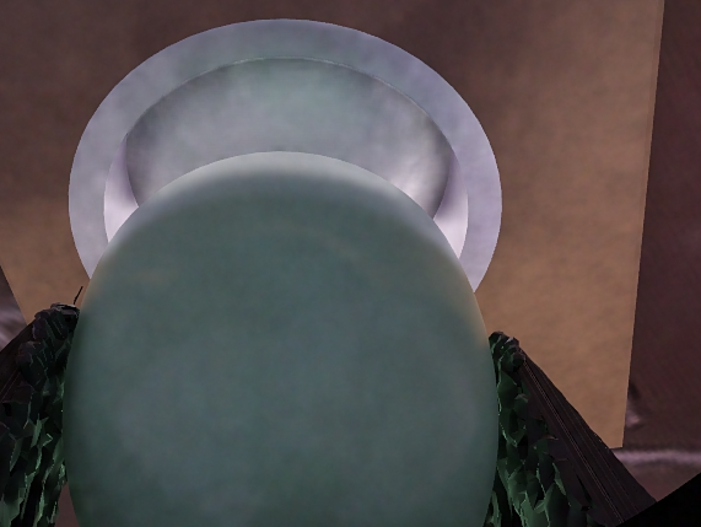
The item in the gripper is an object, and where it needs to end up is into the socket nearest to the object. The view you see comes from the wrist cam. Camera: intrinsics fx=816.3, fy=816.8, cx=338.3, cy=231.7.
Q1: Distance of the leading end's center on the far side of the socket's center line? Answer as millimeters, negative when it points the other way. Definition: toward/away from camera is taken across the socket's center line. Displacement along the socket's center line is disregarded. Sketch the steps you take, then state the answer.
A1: Leading end at [281, 343], socket at [287, 227]
Gap along the axis ≈ 27.1 mm
Pushed straight in, it lands at [284, 244]
Its miss has a component of 16.7 px away from the camera
Scale that way ≈ 4.54 px/mm
Offset = 16.7 / 4.54 = 3.7 mm
Final answer: 3.7

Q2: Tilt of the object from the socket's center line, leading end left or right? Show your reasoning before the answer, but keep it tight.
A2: Leading end at [281, 343]
30 mm back along its center line: [285, 444]
If it were straight, that would be at [276, 502]
The difference has a component of 7.3 px right
At about 8.12 px/mm, that's 7.3 / 8.12 = 0.9 mm
Its rear end leans asin(0.9 / 30) = 2° that way, so its leading end points left
Final answer: left

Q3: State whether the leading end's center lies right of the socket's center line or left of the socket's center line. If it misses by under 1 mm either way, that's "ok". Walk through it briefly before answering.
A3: Leading end at [281, 343], socket at [287, 227]
Gap along the axis ≈ 27.1 mm
Pushed straight in, it lands at [284, 244]
Its miss has a component of 2.7 px left
Scale that way ≈ 5.48 px/mm
Offset = 2.7 / 5.48 = 0.5 mm
Final answer: ok

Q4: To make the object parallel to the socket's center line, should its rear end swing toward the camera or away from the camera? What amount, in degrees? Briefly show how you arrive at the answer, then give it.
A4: Leading end at [281, 343]
30 mm back along its center line: [285, 444]
If it were straight, that would be at [276, 502]
The difference has a component of 48.8 px toward the camera
At about 5.41 px/mm, that's 48.8 / 5.41 = 9.0 mm
Its rear end leans asin(9.0 / 30) = 17° that way, so its leading end points away from the camera
Final answer: 17 deg away

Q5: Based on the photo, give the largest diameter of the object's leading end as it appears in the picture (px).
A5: 390

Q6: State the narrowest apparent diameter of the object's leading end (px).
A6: 357

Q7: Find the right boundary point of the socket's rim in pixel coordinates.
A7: [466, 233]

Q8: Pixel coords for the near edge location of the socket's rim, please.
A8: [293, 56]

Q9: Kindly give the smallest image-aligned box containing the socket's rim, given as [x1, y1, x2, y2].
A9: [104, 56, 467, 361]
